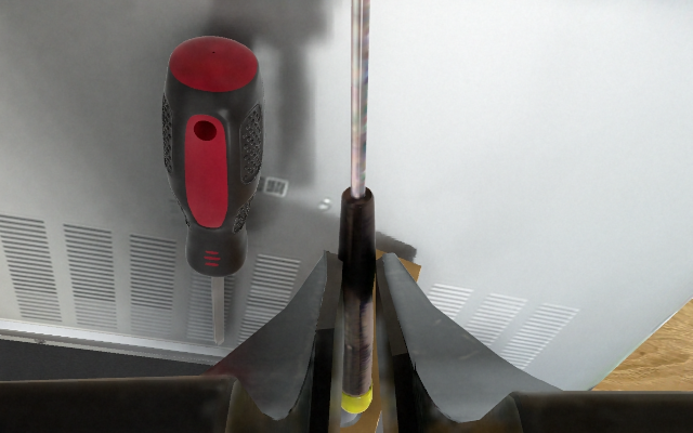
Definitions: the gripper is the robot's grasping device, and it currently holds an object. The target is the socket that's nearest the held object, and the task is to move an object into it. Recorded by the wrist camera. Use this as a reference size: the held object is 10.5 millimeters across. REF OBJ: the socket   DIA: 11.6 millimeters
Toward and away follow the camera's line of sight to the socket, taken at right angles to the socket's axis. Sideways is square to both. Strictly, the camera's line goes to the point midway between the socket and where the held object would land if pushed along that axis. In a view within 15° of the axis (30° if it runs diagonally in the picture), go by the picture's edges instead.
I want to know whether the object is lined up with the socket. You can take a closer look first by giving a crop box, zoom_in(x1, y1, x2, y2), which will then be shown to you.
zoom_in(280, 293, 420, 433)
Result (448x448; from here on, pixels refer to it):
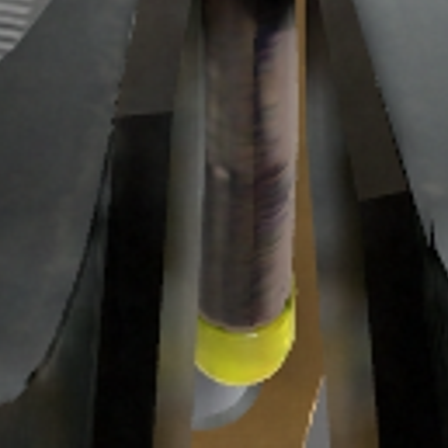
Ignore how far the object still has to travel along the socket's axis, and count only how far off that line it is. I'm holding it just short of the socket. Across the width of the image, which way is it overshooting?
To the right.
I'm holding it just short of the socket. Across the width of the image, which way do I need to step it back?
To the left.
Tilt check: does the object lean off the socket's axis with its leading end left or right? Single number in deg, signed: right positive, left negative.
12
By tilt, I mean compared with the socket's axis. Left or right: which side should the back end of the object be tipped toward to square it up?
Right
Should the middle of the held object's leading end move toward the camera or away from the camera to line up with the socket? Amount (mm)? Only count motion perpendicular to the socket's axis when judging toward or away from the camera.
Away, 1.2 mm
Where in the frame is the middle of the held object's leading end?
(238, 343)
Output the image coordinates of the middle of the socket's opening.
(194, 359)
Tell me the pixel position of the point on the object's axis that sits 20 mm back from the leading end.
(240, 231)
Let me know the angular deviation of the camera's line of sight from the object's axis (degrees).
28°
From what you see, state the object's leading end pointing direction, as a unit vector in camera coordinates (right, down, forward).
[0.00, 0.70, 0.71]
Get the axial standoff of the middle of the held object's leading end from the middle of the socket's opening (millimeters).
9.1 mm
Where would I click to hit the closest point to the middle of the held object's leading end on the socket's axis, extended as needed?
(212, 317)
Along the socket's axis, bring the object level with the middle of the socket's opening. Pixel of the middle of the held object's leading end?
(218, 384)
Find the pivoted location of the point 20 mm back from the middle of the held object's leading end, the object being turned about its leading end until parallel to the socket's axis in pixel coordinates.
(286, 240)
